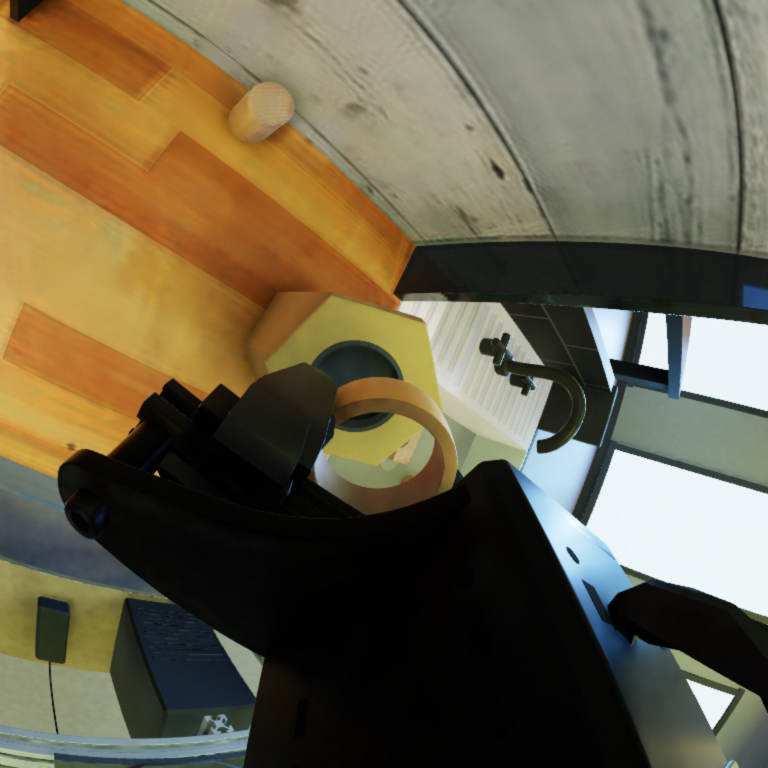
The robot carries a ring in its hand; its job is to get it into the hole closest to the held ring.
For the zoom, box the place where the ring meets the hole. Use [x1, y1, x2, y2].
[240, 260, 580, 600]
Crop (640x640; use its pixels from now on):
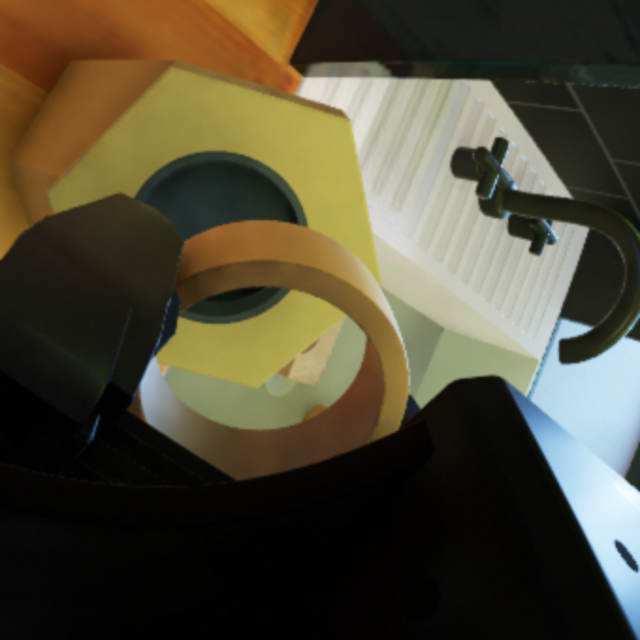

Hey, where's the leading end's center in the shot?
(260, 343)

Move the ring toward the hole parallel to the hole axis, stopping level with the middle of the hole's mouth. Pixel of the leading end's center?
(252, 202)

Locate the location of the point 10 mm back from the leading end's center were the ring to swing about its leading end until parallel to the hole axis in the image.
(261, 377)

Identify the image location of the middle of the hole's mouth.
(216, 241)

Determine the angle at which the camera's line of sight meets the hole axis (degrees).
21

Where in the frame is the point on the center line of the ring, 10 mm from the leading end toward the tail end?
(261, 377)

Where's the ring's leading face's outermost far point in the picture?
(255, 448)

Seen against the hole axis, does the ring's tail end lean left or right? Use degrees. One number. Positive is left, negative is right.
+1

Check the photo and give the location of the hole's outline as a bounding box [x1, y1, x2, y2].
[133, 160, 299, 316]

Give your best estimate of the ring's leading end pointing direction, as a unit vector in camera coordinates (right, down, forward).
[-0.03, -0.35, 0.94]

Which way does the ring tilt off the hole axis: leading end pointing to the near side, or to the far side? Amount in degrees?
0°

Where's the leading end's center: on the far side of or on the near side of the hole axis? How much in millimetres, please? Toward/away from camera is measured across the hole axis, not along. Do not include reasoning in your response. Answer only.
10.6 mm to the near side
